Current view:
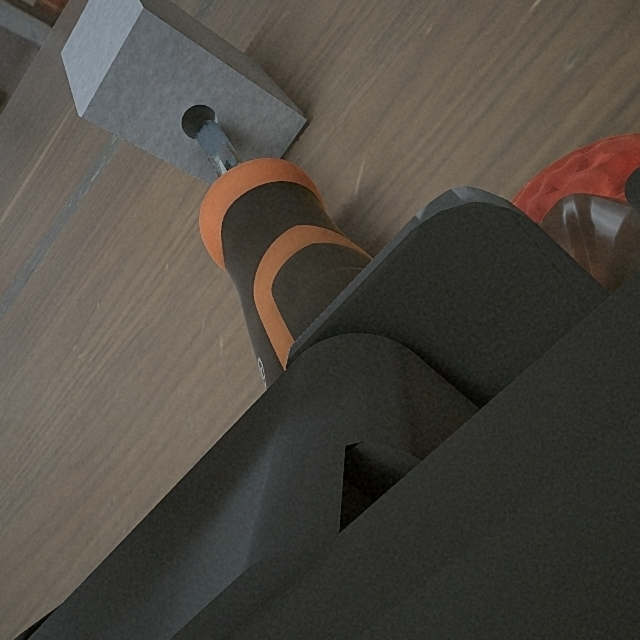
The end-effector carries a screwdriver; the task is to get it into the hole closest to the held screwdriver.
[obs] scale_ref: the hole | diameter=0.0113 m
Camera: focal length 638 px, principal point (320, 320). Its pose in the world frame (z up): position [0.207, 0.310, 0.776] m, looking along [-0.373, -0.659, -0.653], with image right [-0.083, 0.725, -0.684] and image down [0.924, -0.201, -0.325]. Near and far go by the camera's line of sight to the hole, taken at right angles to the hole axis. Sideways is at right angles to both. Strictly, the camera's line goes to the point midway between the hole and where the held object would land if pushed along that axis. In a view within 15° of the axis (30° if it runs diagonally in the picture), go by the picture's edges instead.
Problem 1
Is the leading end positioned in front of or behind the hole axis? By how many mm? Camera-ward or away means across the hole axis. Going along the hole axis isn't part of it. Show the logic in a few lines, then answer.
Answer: Leading end at (207, 132), hole at (199, 122)
Gap along the axis ≈ 1.4 mm
Pushed straight in, it lands at (206, 130)
Its miss has a component of 10.6 px away from the viewer
Scale that way ≈ 3.04 px/mm
Offset = 10.6 / 3.04 = 3.5 mm
Answer: Behind, 3.5 mm
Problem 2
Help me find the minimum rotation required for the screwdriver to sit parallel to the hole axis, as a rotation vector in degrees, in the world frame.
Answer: [1, -1, 0]
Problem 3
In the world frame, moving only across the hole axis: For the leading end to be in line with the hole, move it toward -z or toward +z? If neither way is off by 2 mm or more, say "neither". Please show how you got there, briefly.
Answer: Move to the right ≈ -0.5 mm, along [-0.55, 0.72, -0.41]
Move away from the viewer ≈ -3.5 mm, along [0.25, -0.33, -0.91]
z: -0.5 × -0.41 + -3.5 × -0.91 = 3.4 mm
Answer: +z
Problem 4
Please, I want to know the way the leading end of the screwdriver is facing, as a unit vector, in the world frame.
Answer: [-0.80, -0.60, 0.03]
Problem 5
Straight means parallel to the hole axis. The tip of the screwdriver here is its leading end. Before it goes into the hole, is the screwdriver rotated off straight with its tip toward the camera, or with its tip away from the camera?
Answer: It's rotated with its tip toward the camera.
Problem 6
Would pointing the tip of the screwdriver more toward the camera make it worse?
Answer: Yes
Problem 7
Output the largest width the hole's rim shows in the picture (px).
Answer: 37 px
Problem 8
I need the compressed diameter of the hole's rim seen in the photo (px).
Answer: 35 px
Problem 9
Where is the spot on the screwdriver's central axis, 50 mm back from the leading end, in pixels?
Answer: (259, 214)
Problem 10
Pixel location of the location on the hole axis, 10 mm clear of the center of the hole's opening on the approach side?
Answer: (207, 135)
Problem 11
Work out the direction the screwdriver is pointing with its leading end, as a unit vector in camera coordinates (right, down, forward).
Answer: [-0.39, -0.63, 0.68]
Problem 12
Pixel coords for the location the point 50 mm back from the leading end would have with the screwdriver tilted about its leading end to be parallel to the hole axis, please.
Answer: (256, 211)
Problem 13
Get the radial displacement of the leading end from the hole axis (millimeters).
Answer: 3.5 mm
